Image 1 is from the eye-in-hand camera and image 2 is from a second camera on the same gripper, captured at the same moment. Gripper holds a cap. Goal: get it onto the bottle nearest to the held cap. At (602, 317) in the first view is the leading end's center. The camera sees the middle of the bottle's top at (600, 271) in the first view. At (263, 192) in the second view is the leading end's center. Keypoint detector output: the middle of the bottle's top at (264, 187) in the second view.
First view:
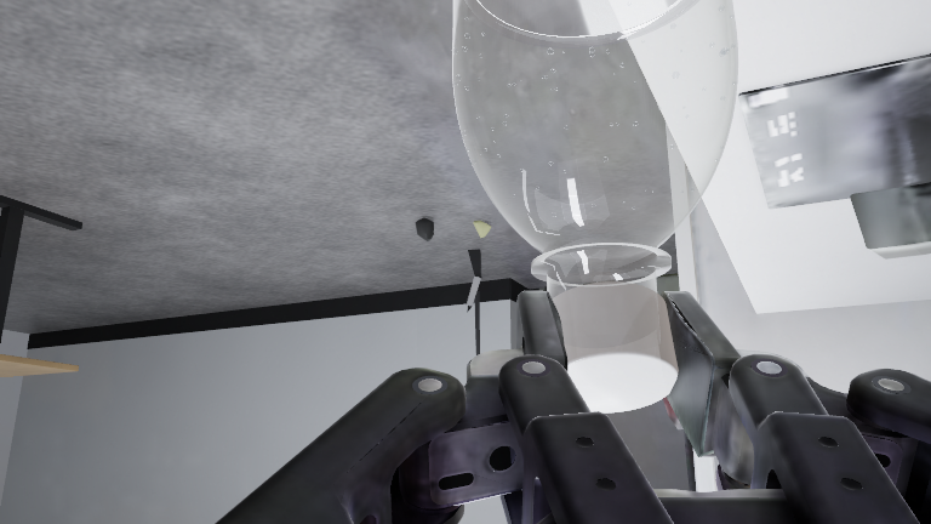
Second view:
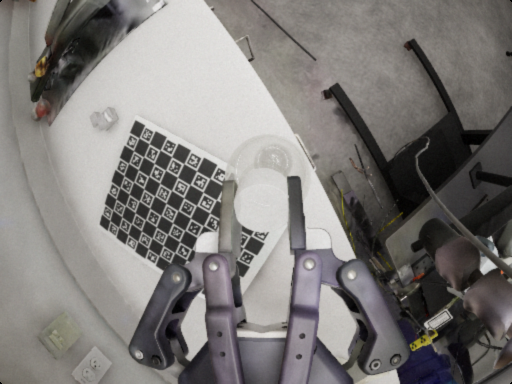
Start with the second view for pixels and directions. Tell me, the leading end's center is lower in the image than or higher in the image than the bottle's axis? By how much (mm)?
Lower, 0.5 mm
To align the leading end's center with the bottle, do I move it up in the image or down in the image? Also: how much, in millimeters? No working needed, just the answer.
Up, 0.5 mm
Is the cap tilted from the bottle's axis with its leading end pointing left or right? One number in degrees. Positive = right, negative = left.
-1
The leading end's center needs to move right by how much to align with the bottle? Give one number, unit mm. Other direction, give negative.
-0.1
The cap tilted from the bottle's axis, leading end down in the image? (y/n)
No
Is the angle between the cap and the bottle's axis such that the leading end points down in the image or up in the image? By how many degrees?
Up, 20°
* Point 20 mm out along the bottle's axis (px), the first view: (604, 355)
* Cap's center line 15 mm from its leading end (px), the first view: (609, 374)
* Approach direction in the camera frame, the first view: [0.00, -0.96, 0.28]
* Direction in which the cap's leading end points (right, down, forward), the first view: [0.00, -0.81, 0.59]
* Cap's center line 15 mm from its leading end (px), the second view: (262, 207)
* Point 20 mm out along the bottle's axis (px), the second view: (262, 194)
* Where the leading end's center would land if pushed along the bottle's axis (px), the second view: (264, 188)
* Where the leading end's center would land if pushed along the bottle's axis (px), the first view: (600, 271)
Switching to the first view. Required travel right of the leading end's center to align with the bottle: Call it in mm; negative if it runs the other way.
0.0
